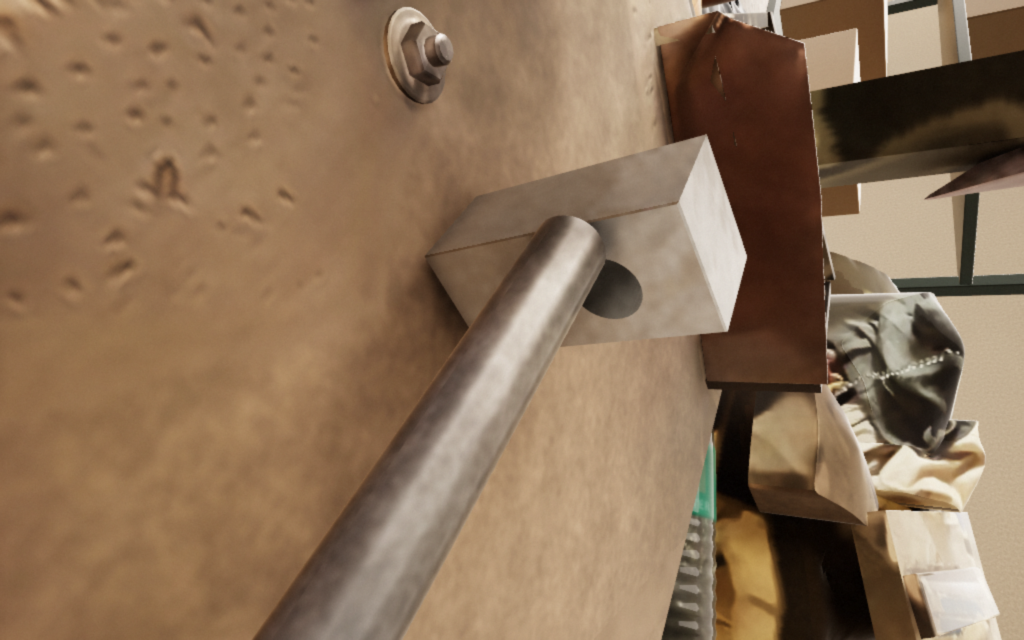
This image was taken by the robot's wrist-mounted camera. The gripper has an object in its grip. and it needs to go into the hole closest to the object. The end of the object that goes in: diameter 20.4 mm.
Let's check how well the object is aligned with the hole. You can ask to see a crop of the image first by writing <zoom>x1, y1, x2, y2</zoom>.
<zoom>400, 60, 770, 430</zoom>
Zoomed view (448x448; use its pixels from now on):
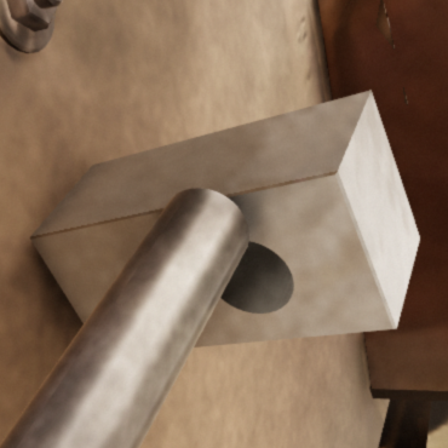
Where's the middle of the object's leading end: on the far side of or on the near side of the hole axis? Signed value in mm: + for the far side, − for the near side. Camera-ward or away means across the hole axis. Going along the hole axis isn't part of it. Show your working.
Leading end at (207, 225), hole at (249, 278)
Gap along the axis ≈ 0.8 mm
Pushed straight in, it lands at (208, 223)
Its miss has a component of 30.1 px to the near side
Scale that way ≈ 3.33 px/mm
Offset = 30.1 / 3.33 = 9.0 mm
Final answer: -9.0
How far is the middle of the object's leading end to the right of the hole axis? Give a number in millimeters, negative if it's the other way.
-13.8
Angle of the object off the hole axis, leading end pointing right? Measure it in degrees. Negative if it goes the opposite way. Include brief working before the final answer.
Leading end at (207, 225)
50 mm back along its center line: (112, 379)
If it were straight, that would be at (117, 384)
The difference has a component of 6.2 px left
At about 5.53 px/mm, that's 6.2 / 5.53 = 1.1 mm
Its tail end leans asin(1.1 / 50) = 1° that way, so its leading end points right
Final answer: 1
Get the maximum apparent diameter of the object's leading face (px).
91 px
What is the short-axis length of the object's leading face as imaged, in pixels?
70 px
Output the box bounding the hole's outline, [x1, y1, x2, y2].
[206, 240, 293, 313]
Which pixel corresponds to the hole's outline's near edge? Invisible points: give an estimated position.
(266, 246)
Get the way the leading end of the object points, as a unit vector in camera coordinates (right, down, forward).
[0.40, -0.63, 0.67]
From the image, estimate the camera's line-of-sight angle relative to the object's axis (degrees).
40°
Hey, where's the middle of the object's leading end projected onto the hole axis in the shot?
(247, 280)
